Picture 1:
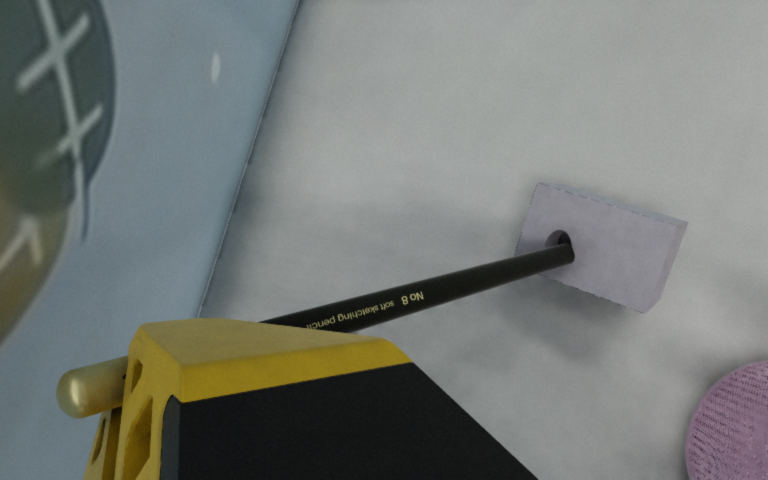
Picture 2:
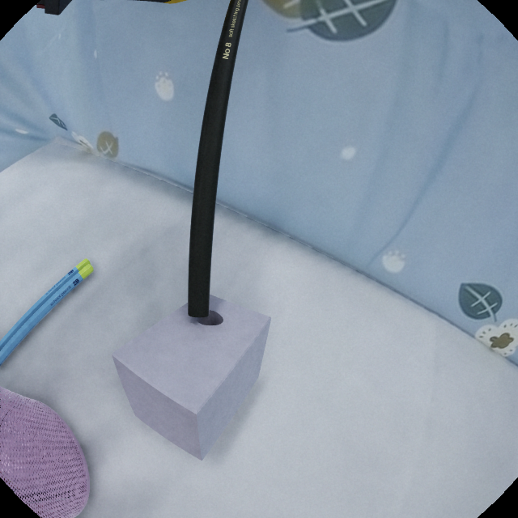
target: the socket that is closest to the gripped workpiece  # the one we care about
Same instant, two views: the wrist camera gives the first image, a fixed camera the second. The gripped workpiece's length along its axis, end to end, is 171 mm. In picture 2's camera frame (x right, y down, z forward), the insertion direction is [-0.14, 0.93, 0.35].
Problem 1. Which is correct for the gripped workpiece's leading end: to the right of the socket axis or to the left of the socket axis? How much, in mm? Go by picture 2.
left, 4.1 mm
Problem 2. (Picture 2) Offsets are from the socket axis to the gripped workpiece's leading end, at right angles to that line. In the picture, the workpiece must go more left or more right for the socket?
More right
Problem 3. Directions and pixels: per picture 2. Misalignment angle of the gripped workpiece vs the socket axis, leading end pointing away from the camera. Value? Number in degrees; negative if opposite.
-10.2
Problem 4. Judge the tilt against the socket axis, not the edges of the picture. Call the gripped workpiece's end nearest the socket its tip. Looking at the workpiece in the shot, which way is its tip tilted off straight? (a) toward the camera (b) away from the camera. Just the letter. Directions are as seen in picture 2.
a
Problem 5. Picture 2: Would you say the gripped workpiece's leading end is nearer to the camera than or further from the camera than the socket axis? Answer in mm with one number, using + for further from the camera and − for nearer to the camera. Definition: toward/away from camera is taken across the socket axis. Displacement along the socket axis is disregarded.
-2.1
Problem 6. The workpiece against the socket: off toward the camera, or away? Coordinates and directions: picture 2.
toward the camera
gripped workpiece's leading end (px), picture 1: (565, 254)
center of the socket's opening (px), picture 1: (558, 243)
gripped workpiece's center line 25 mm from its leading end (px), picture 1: (531, 264)
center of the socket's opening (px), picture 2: (210, 318)
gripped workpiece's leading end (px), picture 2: (198, 313)
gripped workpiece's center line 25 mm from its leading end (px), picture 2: (201, 239)
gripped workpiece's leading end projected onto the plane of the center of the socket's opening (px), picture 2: (198, 321)
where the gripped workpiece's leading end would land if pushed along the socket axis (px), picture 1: (567, 253)
